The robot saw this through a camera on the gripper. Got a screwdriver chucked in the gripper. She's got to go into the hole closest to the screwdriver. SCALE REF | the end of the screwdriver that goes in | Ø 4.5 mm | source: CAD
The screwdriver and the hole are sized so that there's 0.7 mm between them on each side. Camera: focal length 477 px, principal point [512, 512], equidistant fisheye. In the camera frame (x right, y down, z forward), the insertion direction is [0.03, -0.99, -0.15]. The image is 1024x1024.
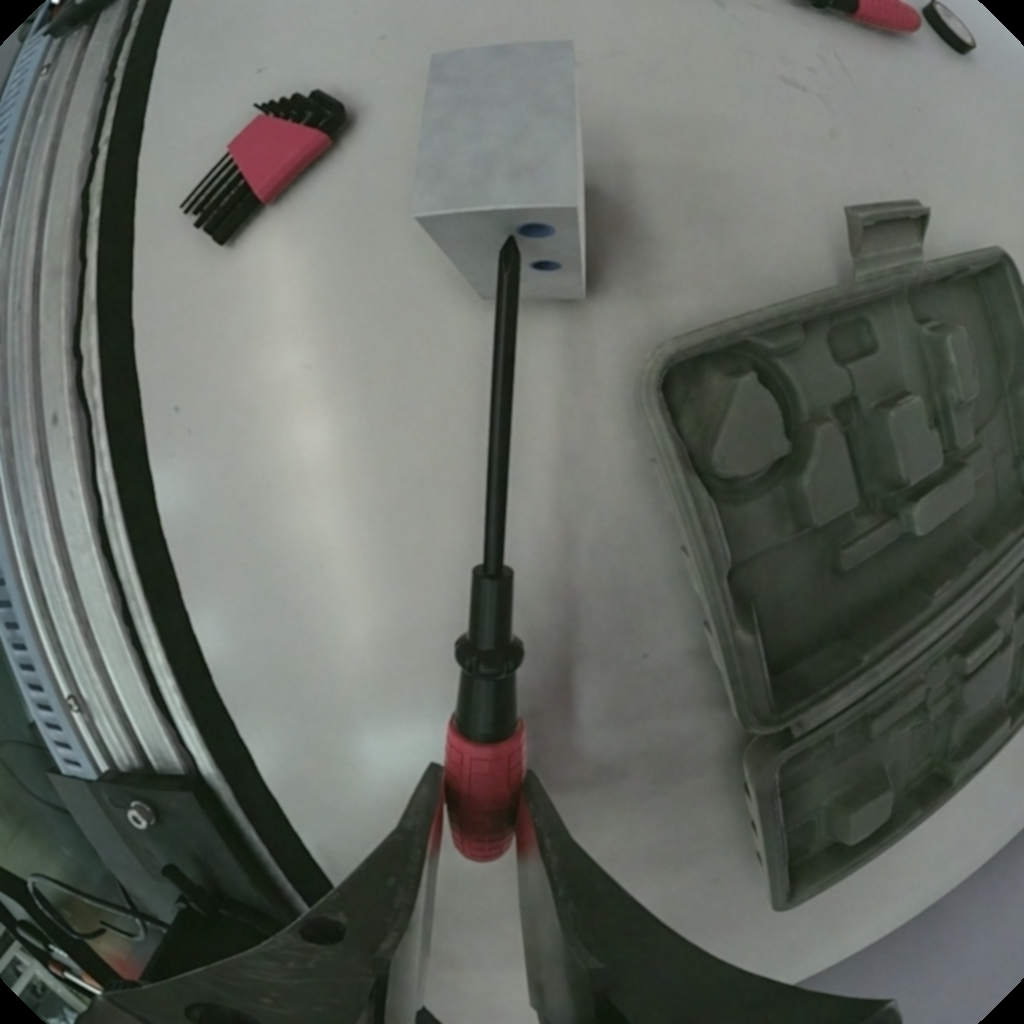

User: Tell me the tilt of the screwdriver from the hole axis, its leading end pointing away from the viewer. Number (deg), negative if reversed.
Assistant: -8.1
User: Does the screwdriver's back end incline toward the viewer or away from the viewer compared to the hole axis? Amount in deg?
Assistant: away, 8.1°
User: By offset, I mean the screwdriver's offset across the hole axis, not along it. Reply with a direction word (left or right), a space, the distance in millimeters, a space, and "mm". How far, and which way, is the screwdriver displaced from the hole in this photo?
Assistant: left 4.4 mm
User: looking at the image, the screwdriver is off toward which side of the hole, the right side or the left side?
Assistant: the left side
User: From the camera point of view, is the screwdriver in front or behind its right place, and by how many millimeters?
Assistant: Behind, 2.1 mm
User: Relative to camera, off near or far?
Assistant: Far
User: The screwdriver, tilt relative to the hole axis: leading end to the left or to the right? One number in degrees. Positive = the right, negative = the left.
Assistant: 1.8
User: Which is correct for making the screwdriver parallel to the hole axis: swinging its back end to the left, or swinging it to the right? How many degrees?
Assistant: right, 1.8°
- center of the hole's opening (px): [535, 230]
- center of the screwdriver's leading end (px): [511, 235]
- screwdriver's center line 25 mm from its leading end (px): [503, 362]
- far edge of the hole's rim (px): [535, 236]
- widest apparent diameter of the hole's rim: 32 px
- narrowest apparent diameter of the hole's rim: 13 px
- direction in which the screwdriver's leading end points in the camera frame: [0.06, -0.96, -0.29]
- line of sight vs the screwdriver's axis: 73.5°
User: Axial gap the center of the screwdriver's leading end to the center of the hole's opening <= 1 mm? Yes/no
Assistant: yes
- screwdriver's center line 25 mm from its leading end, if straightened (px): [507, 361]
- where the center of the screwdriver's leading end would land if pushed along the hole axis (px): [511, 234]
